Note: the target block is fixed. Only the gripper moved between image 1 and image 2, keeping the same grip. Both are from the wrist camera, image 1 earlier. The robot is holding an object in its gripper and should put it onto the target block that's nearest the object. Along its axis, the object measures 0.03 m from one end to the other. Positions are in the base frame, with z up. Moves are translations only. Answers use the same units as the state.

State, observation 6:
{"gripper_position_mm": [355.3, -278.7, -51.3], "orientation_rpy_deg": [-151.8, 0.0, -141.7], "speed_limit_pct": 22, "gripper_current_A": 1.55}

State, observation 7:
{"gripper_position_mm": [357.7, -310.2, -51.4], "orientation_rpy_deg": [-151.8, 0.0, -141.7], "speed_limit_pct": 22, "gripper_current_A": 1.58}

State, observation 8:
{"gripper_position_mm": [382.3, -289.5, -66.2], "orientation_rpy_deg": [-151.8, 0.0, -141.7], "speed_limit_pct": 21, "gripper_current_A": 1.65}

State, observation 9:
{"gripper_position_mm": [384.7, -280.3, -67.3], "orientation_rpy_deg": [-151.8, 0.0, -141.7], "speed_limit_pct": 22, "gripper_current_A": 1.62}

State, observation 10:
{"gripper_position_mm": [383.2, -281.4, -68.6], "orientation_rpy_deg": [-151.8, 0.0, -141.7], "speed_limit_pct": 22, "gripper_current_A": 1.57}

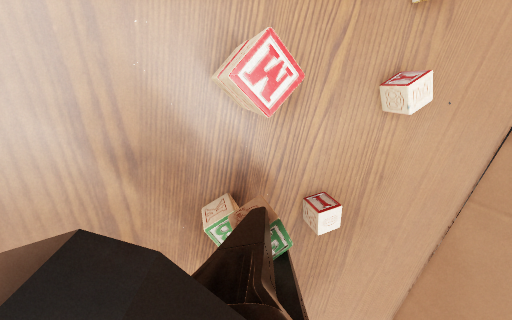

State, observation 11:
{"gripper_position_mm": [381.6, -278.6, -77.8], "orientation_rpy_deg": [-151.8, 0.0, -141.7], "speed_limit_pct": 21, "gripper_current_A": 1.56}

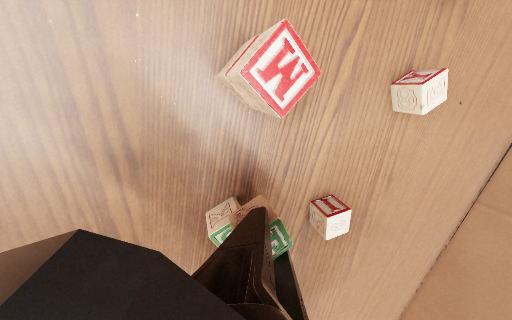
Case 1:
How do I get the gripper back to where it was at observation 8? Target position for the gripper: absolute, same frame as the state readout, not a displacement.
[382.3, -289.5, -66.2]
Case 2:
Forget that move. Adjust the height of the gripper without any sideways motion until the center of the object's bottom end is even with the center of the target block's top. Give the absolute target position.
[381.6, -278.6, -80.1]
